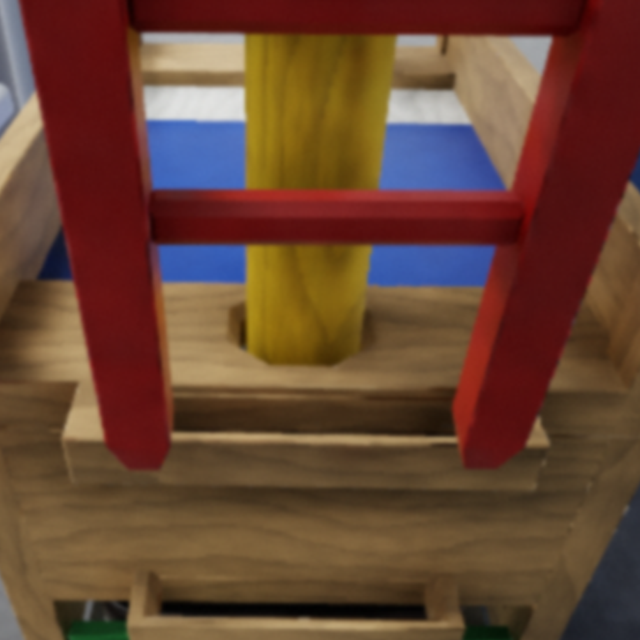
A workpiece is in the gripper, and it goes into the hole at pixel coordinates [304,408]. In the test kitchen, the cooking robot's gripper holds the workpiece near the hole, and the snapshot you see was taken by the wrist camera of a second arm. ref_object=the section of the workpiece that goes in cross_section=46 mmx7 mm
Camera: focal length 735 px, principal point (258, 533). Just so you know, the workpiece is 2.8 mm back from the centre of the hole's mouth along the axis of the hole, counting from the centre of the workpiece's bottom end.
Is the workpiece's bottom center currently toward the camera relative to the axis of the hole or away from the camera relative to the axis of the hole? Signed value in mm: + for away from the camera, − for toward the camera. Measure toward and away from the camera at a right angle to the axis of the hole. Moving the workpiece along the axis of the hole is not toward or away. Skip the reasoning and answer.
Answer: -13.6
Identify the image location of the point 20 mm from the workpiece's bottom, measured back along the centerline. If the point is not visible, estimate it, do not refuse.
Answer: (326, 309)
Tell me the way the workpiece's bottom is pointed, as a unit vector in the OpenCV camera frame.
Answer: [-0.01, 0.65, 0.76]
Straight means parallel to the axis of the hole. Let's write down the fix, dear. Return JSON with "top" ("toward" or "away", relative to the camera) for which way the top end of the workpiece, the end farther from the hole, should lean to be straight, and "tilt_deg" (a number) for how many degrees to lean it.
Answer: {"top": "away", "tilt_deg": 3.0}
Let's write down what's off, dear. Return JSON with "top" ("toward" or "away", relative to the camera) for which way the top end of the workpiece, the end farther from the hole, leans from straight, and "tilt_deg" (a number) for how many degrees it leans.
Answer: {"top": "toward", "tilt_deg": 3.0}
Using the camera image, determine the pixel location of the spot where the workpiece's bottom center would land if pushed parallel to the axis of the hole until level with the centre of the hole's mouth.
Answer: (310, 477)
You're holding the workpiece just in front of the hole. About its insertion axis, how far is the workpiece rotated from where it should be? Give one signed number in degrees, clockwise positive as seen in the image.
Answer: -1.8°
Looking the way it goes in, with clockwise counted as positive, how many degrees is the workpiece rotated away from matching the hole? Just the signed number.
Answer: -1.8
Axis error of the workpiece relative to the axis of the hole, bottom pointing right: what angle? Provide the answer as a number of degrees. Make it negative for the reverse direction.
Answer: -0.6
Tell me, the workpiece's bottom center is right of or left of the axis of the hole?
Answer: right
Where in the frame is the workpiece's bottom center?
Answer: (312, 459)
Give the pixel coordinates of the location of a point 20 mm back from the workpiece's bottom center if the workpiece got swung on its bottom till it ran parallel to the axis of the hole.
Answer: (324, 303)
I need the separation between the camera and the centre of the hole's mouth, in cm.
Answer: 9.9 cm
